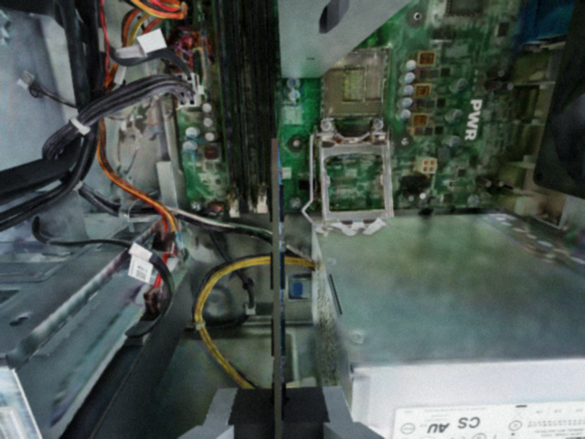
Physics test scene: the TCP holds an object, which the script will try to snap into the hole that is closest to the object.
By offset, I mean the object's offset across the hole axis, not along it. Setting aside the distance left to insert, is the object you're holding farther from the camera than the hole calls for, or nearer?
Nearer

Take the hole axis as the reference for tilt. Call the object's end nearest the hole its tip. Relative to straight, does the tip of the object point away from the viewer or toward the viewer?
away

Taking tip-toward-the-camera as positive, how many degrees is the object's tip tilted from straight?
-19 degrees

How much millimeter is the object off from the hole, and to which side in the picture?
12.4 mm to the left
